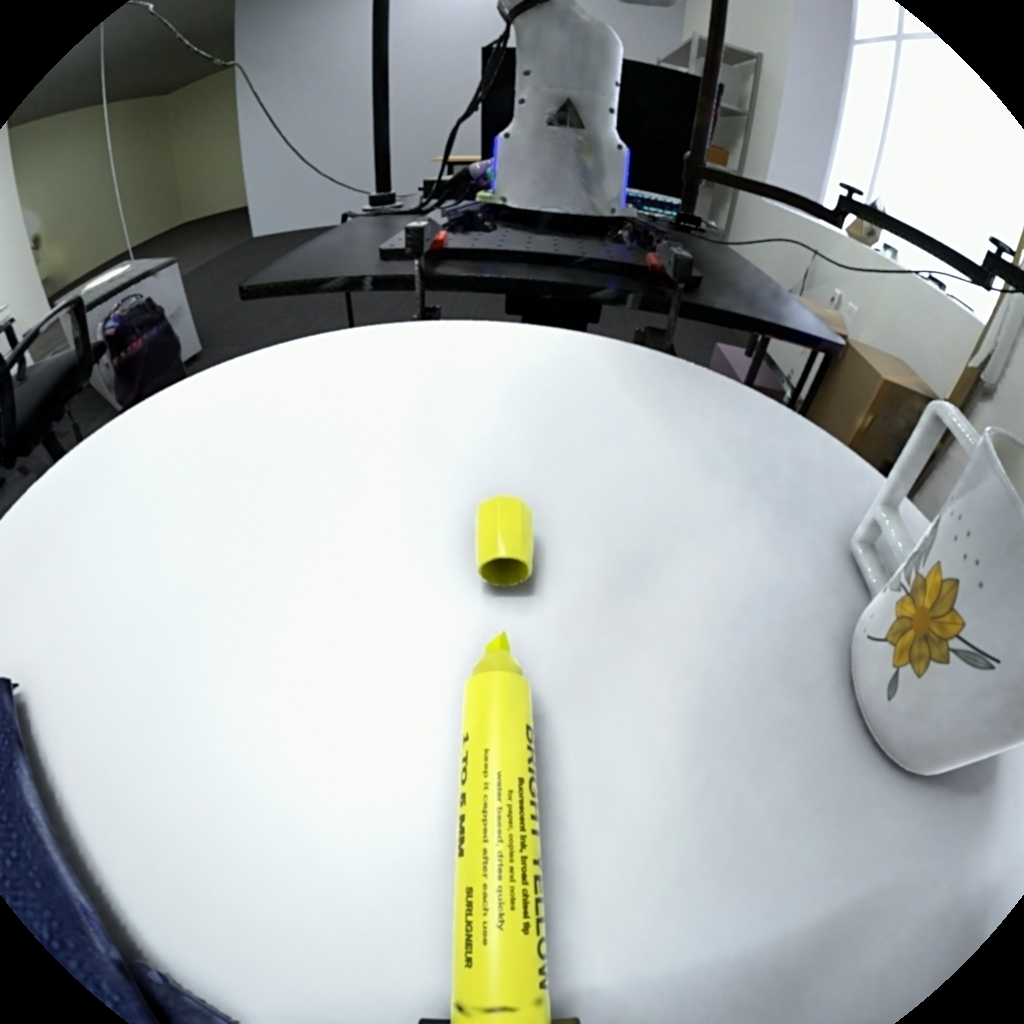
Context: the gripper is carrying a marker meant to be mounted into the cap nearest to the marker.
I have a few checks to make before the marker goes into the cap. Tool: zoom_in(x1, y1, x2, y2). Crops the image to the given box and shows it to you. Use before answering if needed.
zoom_in(350, 470, 620, 740)
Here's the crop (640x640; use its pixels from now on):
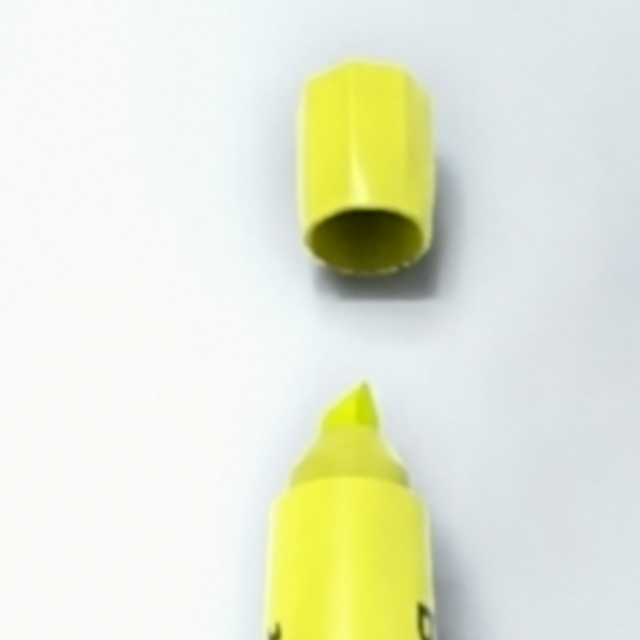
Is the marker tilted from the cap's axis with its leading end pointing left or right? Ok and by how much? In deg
Right, 1°
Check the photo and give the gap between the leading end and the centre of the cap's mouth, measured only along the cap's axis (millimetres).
22.9 mm
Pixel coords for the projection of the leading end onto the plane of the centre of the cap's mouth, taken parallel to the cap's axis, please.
(351, 221)
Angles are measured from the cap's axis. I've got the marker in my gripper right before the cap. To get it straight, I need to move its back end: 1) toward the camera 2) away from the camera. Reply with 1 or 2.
2
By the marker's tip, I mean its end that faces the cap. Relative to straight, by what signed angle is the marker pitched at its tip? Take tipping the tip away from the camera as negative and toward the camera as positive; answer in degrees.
-9°
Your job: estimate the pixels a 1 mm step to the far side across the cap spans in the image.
4.4
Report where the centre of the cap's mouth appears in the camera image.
(366, 241)
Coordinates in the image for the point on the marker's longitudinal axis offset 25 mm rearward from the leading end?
(353, 592)
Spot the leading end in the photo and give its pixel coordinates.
(353, 388)
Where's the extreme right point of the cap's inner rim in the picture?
(424, 240)
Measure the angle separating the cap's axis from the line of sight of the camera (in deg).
56°
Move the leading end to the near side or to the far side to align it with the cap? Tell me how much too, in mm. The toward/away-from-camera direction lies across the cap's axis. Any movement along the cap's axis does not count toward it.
Far side, 4.4 mm
